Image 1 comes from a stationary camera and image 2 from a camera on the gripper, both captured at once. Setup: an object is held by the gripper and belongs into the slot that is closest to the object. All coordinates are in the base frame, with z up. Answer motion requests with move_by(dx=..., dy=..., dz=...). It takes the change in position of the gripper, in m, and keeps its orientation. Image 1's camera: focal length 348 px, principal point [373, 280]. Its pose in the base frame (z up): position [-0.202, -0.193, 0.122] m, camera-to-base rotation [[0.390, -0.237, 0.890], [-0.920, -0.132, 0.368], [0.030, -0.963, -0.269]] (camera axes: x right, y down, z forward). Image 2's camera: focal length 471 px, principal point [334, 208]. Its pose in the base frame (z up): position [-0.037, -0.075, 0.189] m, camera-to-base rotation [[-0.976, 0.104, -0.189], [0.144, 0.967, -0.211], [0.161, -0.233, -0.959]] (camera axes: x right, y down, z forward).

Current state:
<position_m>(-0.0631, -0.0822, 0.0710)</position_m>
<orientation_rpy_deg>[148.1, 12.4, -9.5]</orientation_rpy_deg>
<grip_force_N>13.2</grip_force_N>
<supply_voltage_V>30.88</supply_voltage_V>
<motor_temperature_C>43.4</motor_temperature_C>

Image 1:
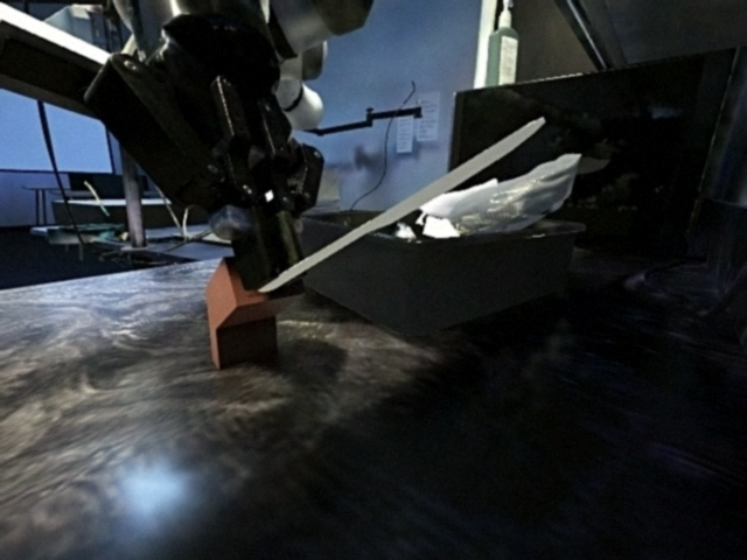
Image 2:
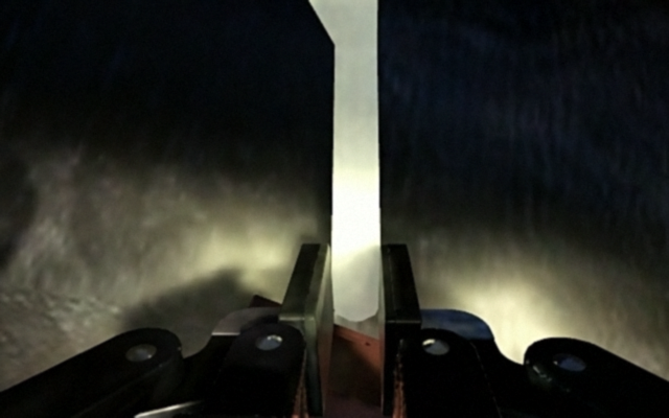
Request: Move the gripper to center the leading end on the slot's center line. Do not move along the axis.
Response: move_by(dx=0.0003, dy=-0.0003, dz=-0.0002)
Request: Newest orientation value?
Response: [148.1, 12.4, -9.5]
